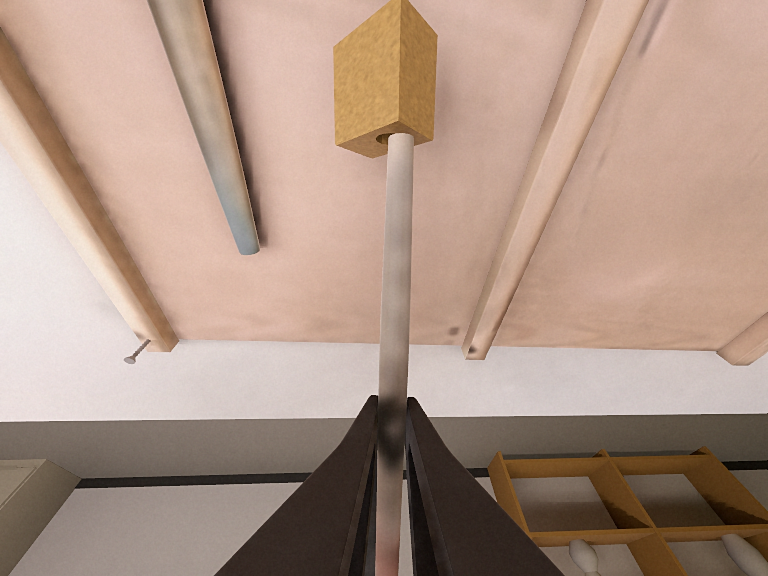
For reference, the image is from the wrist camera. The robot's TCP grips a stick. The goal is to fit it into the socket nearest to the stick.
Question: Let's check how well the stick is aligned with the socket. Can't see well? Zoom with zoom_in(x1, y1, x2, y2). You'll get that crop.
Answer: zoom_in(320, 40, 500, 220)
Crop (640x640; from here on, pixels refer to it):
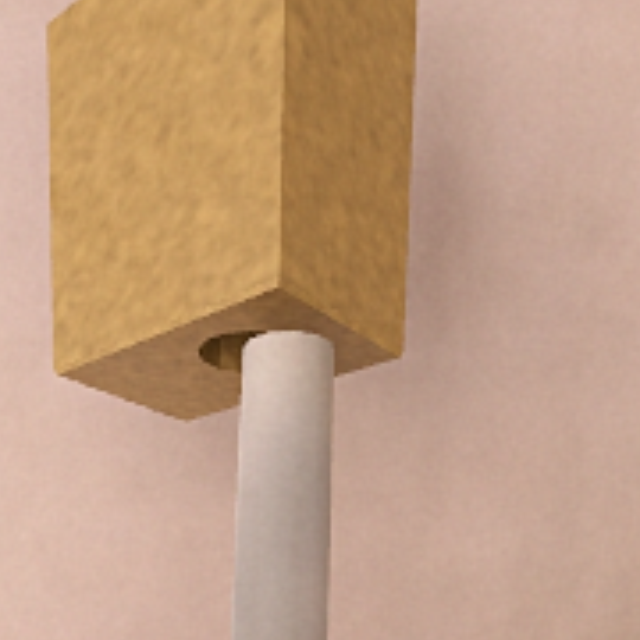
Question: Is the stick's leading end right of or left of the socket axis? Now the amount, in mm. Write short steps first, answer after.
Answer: Leading end at [289, 349], socket at [248, 352]
Gap along the axis ≈ 3.0 mm
Pushed straight in, it lands at [289, 312]
Its miss has a component of 40.5 px right
Scale that way ≈ 10.88 px/mm
Offset = 40.5 / 10.88 = 3.7 mm
=> 3.7 mm right
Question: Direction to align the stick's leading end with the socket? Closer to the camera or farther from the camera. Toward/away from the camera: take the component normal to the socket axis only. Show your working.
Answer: Leading end at [289, 349], socket at [248, 352]
Gap along the axis ≈ 3.0 mm
Pushed straight in, it lands at [289, 312]
Its miss has a component of 39.9 px closer to the camera
Scale that way ≈ 4.65 px/mm
Offset = 39.9 / 4.65 = 8.6 mm
=> Farther
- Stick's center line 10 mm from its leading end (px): [285, 470]
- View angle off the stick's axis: 70 degrees
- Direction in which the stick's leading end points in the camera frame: [0.02, -0.98, -0.18]
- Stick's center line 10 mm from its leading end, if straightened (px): [286, 470]
